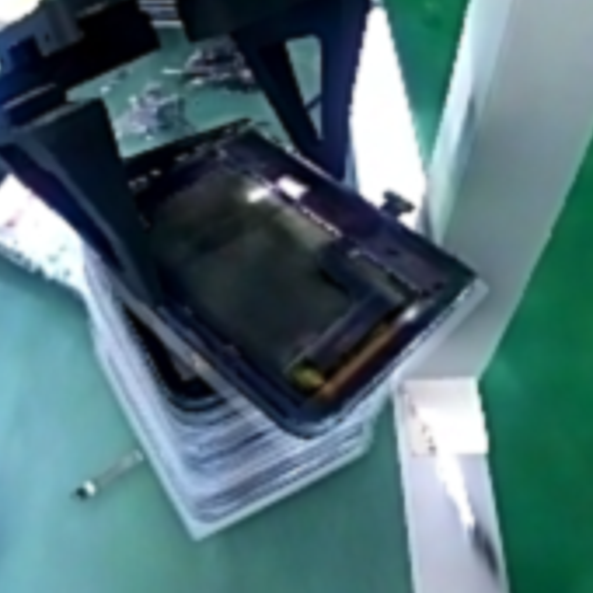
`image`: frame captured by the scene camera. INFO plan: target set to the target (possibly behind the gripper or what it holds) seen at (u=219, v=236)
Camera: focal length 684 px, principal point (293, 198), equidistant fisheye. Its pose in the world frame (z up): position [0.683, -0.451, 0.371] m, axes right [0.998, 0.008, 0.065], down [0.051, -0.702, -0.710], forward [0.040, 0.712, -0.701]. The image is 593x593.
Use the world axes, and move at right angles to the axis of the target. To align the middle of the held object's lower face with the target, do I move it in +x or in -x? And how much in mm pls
-x, 20.2 mm
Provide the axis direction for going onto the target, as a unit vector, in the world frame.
[0.00, 0.00, -1.00]
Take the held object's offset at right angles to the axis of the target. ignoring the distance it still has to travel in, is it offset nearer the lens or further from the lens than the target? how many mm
nearer the lens, 16.0 mm
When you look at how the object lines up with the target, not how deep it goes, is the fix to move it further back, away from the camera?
Yes
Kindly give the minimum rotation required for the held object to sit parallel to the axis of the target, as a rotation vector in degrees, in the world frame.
[1, 0, 0]
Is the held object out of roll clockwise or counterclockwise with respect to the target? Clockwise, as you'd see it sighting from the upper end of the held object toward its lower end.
Counterclockwise
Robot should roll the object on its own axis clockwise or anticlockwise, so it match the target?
clockwise
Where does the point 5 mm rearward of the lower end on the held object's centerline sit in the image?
(271, 254)
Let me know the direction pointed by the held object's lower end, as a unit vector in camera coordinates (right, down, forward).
[-0.07, 0.72, 0.69]
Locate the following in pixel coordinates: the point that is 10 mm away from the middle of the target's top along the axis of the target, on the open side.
(218, 218)
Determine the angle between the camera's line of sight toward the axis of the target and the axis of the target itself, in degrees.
42°
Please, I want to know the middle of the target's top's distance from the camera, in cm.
26.2 cm
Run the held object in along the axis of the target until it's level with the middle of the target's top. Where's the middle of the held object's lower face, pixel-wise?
(270, 269)
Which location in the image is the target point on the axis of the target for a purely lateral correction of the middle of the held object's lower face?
(218, 229)
